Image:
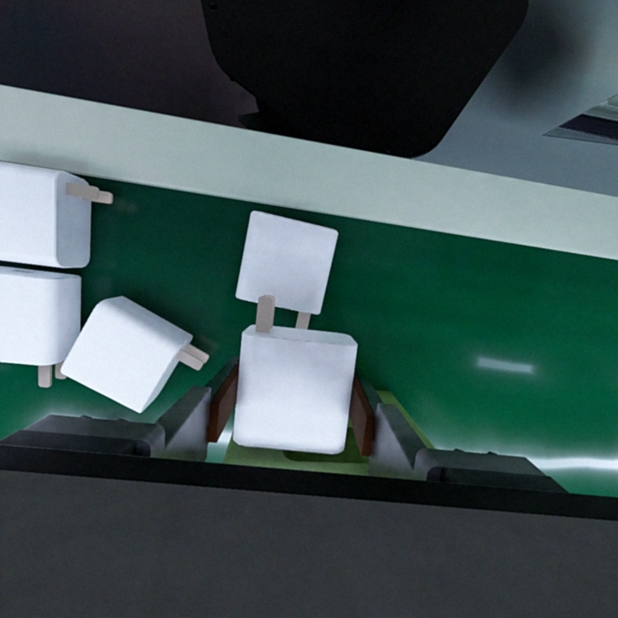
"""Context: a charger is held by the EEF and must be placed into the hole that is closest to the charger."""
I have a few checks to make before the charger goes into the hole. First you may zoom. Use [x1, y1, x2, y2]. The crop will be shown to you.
[150, 170, 470, 490]
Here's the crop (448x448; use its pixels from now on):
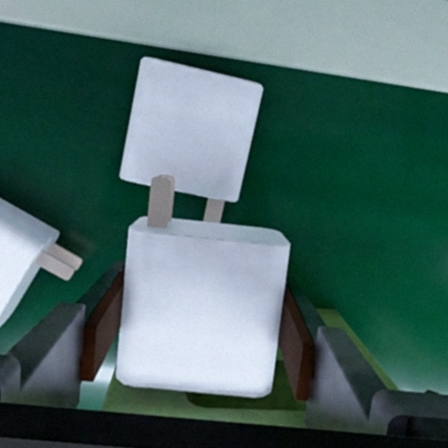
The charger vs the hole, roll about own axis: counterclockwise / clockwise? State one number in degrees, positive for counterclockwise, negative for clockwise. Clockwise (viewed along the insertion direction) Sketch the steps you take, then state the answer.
Across its leading end, its midline runs from [121, 363] to [268, 377]
Matched to the hole, that would run from [120, 365] to [267, 375]
So it's rolled about 3° clockwise
Answer: -3
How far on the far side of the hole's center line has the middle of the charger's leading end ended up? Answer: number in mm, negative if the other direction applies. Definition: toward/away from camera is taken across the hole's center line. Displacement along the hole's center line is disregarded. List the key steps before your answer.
Leading end at [195, 370], hole at [260, 382]
Gap along the axis ≈ 3.0 mm
Pushed straight in, it lands at [194, 378]
Its miss has a component of 3.9 px toward the camera
Scale that way ≈ 1.7 px/mm
Offset = 3.9 / 1.7 = 2.3 mm
Answer: -2.3
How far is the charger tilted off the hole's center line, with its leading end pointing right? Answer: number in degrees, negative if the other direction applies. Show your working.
Leading end at [195, 370]
50 mm back along its center line: [210, 227]
If it were straight, that would be at [206, 228]
The difference has a component of 3.6 px right
At about 3.02 px/mm, that's 3.6 / 3.02 = 1.2 mm
Its tail end leans asin(1.2 / 50) = 1° that way, so its leading end points left
Answer: -1
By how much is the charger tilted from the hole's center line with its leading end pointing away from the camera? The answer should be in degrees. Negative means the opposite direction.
-3
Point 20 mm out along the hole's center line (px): [265, 328]
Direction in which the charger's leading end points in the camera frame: [-0.11, 0.99, 0.09]
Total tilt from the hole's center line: 3 degrees
